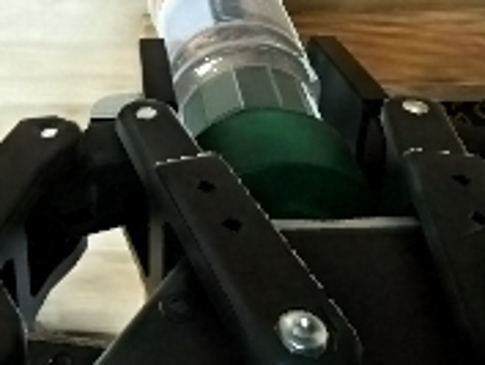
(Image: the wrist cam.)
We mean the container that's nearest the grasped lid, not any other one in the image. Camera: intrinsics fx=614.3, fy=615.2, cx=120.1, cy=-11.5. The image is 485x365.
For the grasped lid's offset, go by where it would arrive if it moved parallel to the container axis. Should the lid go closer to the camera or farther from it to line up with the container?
Farther

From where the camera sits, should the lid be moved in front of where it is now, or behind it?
behind
